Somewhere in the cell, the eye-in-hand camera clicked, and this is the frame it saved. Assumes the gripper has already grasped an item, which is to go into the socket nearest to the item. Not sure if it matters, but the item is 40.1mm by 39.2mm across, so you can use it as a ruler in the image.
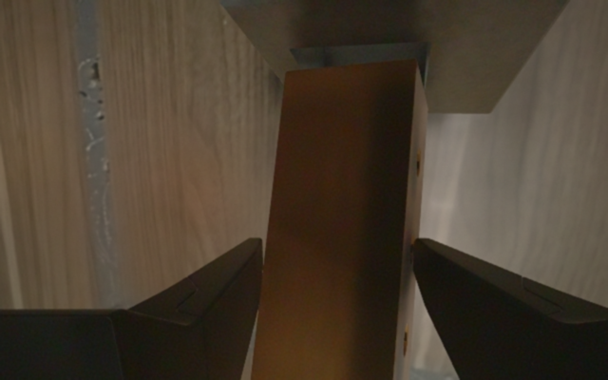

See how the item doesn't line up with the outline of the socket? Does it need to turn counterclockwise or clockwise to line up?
clockwise
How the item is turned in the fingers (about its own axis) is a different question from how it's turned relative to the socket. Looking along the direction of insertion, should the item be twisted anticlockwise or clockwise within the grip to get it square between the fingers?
clockwise
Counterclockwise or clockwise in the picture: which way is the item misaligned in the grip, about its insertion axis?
counterclockwise
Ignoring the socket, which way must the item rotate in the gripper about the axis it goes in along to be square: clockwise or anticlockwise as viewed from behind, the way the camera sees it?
clockwise
